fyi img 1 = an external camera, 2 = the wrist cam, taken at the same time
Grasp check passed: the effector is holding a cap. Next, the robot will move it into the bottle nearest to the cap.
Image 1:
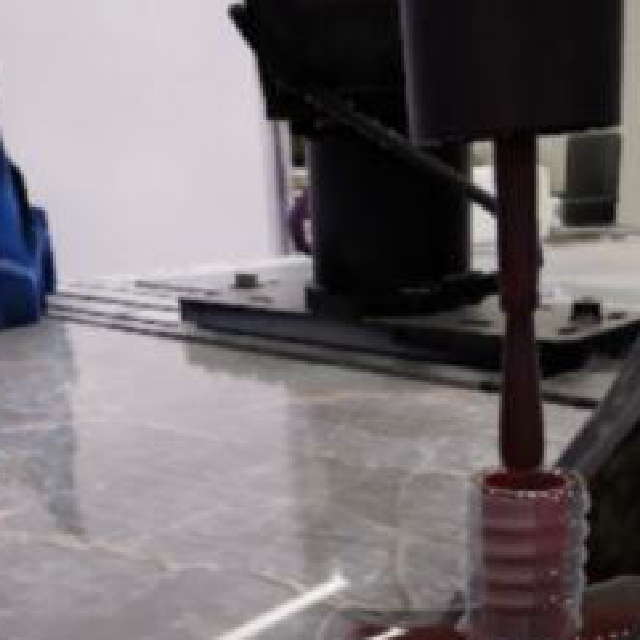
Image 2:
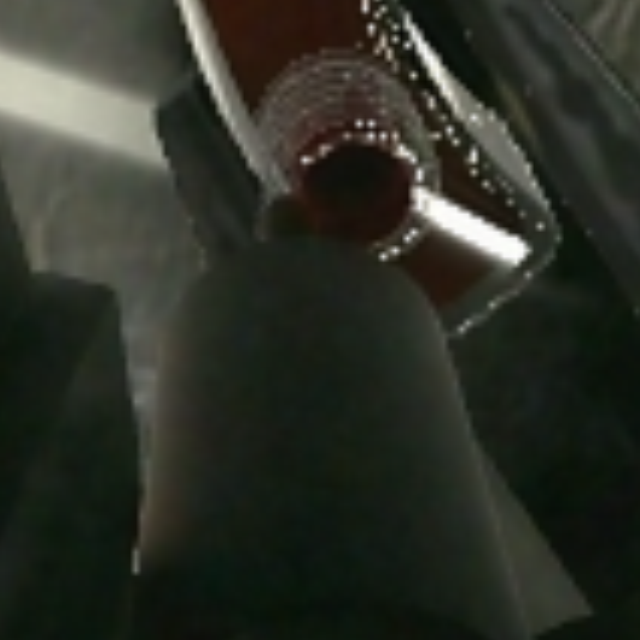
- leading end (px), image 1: (522,469)
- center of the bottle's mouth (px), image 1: (525,480)
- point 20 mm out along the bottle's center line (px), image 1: (535,242)
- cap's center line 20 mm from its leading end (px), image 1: (515,210)
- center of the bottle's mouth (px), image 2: (355,195)
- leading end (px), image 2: (286,217)
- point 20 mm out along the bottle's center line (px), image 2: (380,325)
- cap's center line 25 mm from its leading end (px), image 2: (300,371)
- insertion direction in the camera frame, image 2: [-0.07, -0.42, 0.91]
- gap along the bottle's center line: 3 mm
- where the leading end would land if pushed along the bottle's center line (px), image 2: (285,203)
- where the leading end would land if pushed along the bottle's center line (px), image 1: (521,497)
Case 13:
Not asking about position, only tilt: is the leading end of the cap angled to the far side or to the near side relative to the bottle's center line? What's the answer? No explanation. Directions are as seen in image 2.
far side
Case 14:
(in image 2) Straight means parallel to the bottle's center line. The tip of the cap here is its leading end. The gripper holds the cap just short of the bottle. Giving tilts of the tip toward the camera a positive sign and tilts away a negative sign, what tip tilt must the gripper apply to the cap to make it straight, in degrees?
+4°
